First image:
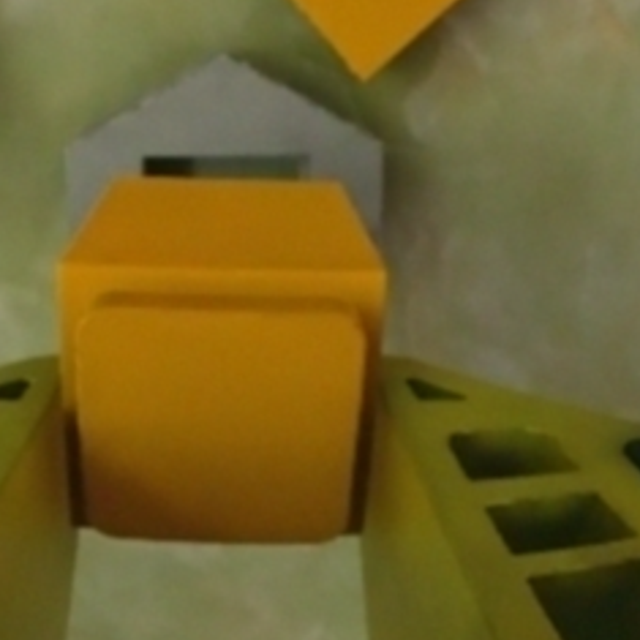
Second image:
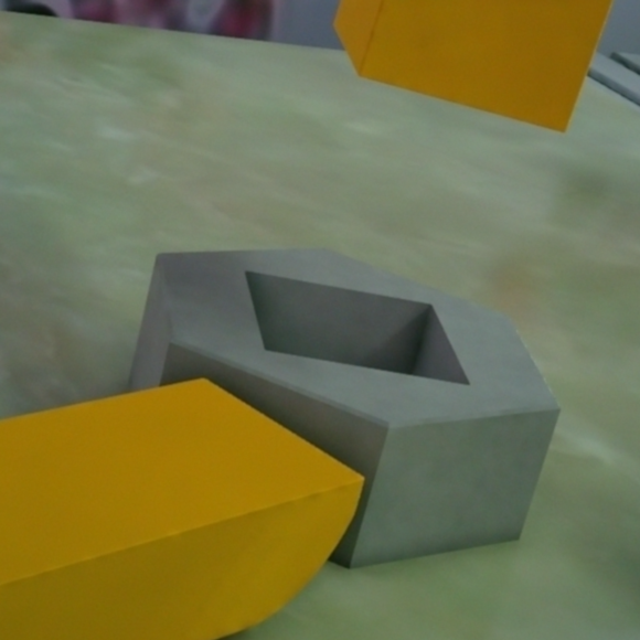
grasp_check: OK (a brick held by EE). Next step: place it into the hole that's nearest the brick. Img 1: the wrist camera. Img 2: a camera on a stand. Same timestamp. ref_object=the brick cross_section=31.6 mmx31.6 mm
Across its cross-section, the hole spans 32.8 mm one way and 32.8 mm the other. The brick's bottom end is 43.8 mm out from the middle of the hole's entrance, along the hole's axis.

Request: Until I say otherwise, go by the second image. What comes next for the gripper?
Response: Swing the brick's rear end 3° to the left, pivoting on its leading end. Shift the brick 3.6 mm to the left and 4.4 mm further from the camera. Then push it straight in.

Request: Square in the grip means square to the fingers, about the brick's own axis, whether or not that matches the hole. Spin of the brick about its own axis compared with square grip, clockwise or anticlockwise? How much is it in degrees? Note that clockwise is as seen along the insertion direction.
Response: clockwise, 1°

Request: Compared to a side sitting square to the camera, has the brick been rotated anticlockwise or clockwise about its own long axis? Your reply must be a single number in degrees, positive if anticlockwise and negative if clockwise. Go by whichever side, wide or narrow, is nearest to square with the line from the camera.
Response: +14
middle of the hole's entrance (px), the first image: (226, 237)
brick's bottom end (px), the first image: (224, 285)
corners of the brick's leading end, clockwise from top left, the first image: (114, 175), (340, 181), (328, 384), (116, 378)
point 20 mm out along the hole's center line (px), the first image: (232, 268)
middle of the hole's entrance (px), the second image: (353, 325)
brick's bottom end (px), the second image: (444, 77)
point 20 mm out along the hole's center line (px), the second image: (384, 210)
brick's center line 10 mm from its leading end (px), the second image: (466, 13)
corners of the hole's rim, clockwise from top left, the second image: (244, 270), (431, 304), (470, 385), (264, 350)
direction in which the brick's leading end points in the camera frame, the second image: [-0.29, 0.89, 0.34]
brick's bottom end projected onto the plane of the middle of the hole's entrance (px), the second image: (372, 341)
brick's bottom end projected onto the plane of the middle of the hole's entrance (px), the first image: (214, 212)
